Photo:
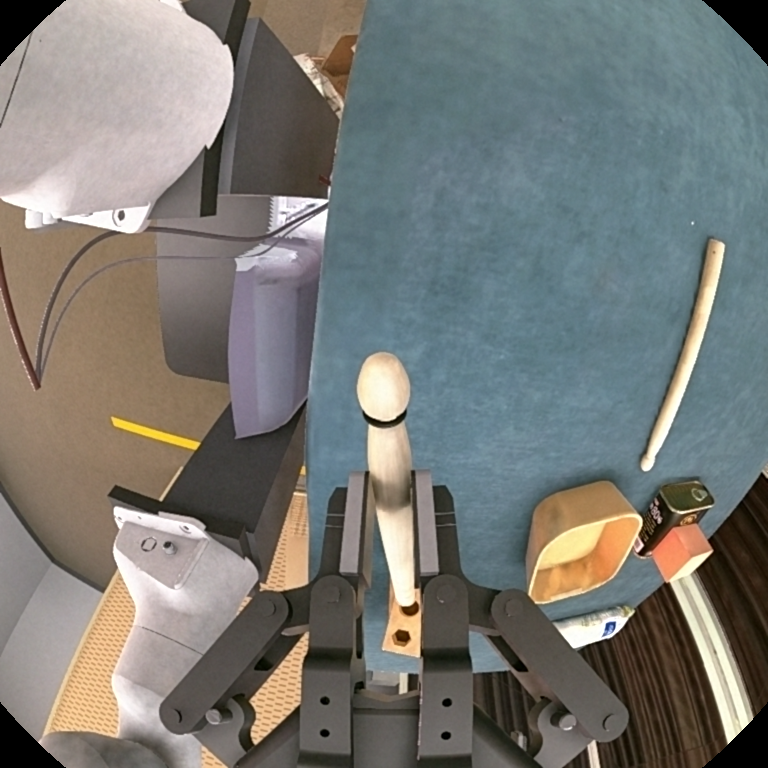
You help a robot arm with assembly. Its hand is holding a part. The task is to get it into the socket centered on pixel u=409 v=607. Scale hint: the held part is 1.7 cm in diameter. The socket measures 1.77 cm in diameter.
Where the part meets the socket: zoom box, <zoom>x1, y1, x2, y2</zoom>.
<zoom>360, 530, 460, 630</zoom>
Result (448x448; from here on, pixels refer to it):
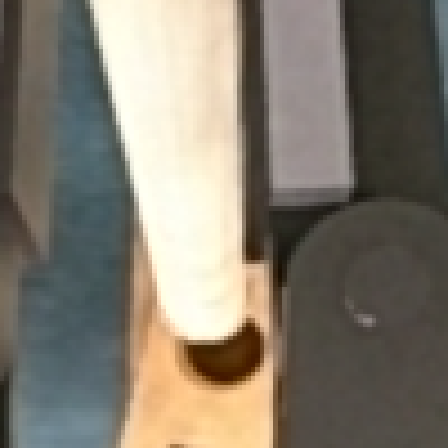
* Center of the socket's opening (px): (219, 348)
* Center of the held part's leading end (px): (204, 297)
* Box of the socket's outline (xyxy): [173, 305, 266, 392]
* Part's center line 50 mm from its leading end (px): (195, 222)
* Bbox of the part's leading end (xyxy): [156, 253, 252, 341]
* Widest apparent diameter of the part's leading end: 96 px
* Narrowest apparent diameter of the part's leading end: 87 px
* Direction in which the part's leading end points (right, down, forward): [0.08, 0.75, 0.65]
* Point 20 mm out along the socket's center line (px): (215, 351)
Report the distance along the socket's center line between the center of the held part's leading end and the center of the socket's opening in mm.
Unclear when looking along the axis: roughly 0 to 33 mm. A side view would help.
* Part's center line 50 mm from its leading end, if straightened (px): (187, 293)
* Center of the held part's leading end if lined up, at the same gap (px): (214, 351)
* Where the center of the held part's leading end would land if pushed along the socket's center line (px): (210, 298)
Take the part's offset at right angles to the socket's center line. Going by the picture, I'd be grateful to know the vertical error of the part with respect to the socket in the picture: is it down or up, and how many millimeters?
Up, 10.4 mm
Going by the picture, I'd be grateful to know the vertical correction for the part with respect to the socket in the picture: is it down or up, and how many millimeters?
Down, 10.4 mm
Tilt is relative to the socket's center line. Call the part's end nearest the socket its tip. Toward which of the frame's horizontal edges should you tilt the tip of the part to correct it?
Toward the top edge
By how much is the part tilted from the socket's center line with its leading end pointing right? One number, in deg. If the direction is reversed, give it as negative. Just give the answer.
-1.4
